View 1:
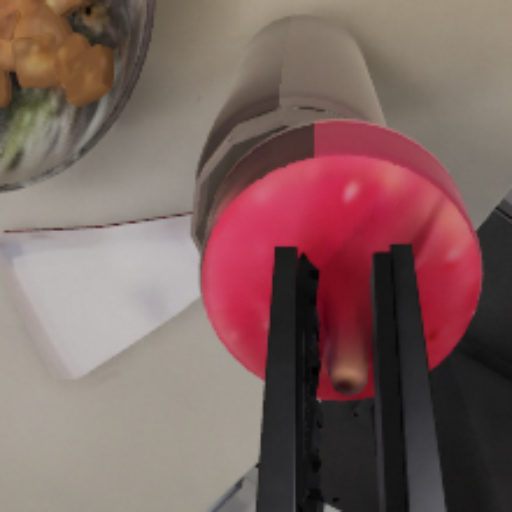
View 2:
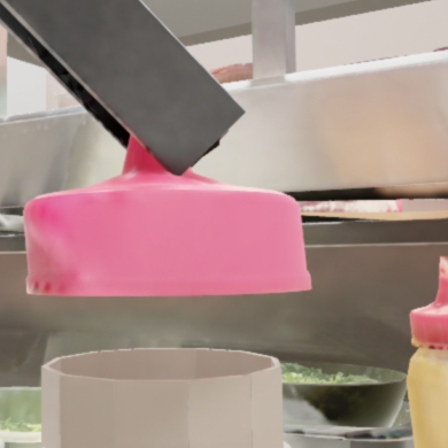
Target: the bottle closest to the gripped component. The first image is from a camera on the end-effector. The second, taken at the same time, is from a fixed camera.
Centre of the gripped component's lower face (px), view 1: [338, 246]
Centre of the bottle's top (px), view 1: [297, 225]
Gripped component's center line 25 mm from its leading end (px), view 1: [341, 293]
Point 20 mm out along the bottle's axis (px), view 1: [294, 255]
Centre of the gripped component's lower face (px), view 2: [168, 289]
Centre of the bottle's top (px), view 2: [162, 361]
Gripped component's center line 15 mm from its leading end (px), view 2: [167, 221]
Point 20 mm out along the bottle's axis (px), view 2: [161, 274]
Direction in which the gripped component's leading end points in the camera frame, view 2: [0.02, 1.00, -0.06]
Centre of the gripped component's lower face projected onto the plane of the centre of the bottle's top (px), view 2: [169, 367]
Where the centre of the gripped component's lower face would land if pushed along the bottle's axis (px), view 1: [336, 221]

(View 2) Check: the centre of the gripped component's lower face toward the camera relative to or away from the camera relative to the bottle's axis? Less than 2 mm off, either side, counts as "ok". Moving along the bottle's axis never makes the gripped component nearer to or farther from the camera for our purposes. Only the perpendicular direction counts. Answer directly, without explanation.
Toward

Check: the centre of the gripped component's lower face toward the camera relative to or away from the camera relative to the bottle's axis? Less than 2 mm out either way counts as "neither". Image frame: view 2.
Toward

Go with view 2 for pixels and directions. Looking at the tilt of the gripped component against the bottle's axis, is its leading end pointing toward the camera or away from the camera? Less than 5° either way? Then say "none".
none

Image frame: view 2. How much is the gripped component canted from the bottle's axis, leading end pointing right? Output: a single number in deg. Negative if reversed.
0.3

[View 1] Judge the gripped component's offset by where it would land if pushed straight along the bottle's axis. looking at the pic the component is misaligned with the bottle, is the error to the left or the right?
to the right

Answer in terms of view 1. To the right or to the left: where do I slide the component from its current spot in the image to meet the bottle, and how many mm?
To the left, 9.9 mm

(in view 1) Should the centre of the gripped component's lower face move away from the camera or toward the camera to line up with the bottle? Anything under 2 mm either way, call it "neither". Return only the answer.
neither
